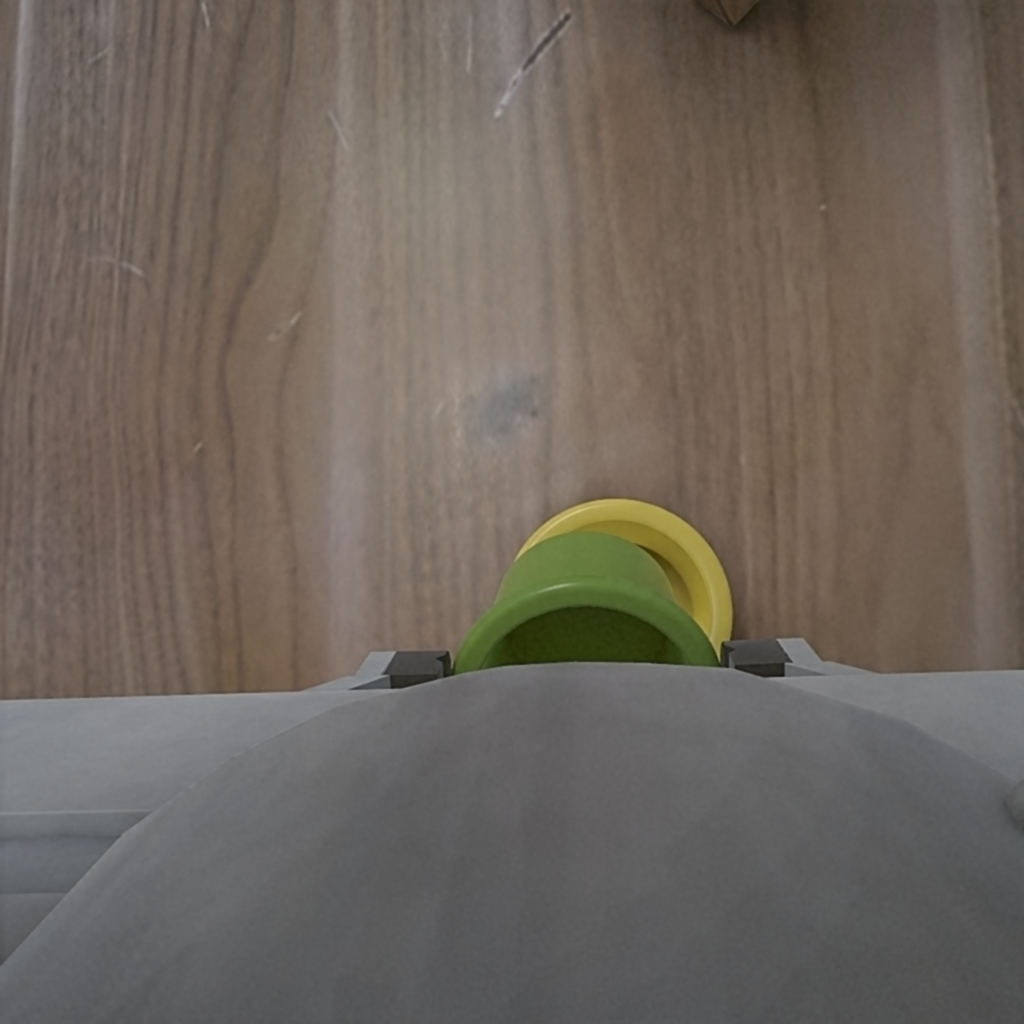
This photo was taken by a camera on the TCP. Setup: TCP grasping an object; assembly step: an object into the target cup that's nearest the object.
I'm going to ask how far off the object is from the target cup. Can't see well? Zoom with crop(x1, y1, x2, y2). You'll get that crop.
crop(400, 430, 850, 880)
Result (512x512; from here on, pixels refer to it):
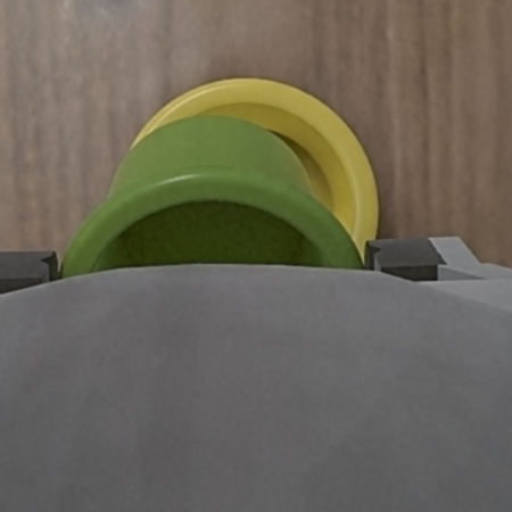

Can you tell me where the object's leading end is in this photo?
(210, 207)

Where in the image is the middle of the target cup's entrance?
(244, 207)

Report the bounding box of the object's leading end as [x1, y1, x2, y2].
[108, 113, 313, 294]

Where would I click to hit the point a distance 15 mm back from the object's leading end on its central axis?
(211, 246)

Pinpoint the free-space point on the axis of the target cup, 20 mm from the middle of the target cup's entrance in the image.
(242, 205)

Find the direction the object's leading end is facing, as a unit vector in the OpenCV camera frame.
[0.06, -0.38, 0.92]

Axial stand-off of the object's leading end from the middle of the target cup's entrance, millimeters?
Unclear when looking along the axis: probably 0 to 25 mm. A look from the side would settle it.

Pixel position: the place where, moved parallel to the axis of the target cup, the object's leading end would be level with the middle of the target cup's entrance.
(216, 209)

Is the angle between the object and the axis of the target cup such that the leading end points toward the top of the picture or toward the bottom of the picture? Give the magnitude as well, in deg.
up, 30 degrees

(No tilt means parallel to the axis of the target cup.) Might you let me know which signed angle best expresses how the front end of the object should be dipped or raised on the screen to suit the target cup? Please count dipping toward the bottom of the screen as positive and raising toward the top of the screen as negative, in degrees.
+30°

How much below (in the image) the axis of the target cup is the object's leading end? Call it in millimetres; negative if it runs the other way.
0.4

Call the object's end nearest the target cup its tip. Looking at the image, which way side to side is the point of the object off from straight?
Left

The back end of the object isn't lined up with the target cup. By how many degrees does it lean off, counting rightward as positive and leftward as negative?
+3°

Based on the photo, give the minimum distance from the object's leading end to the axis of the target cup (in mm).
6.0 mm
